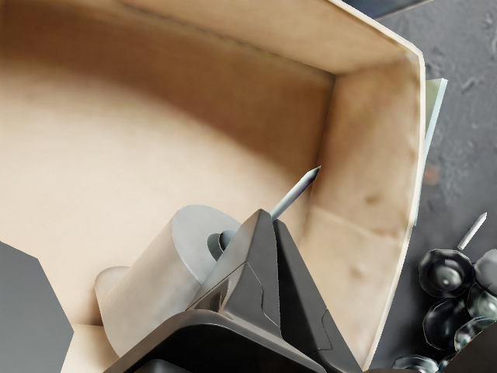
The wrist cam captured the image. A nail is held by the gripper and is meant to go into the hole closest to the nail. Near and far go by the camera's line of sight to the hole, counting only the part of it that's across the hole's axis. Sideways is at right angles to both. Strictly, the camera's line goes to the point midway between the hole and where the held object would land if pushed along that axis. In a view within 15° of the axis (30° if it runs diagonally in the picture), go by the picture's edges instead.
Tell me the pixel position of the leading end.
(237, 252)
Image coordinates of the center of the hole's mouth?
(228, 253)
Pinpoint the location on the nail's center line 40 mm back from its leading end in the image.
(318, 166)
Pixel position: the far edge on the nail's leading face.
(245, 243)
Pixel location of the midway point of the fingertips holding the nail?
(258, 222)
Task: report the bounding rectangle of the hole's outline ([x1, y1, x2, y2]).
[207, 233, 249, 274]
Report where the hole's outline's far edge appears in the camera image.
(237, 243)
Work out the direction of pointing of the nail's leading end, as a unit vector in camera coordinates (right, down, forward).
[-0.61, 0.68, 0.40]
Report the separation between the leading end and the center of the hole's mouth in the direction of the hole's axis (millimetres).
2.7 mm
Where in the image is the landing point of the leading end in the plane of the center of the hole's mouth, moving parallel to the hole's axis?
(232, 257)
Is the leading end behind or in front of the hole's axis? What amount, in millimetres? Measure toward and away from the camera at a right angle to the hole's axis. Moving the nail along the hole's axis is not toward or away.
in front, 0.2 mm
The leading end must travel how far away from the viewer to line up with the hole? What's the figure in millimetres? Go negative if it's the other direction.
+0.2
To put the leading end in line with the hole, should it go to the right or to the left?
left
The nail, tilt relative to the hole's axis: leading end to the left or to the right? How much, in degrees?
right, 0.4°
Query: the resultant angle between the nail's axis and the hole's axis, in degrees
0.7°
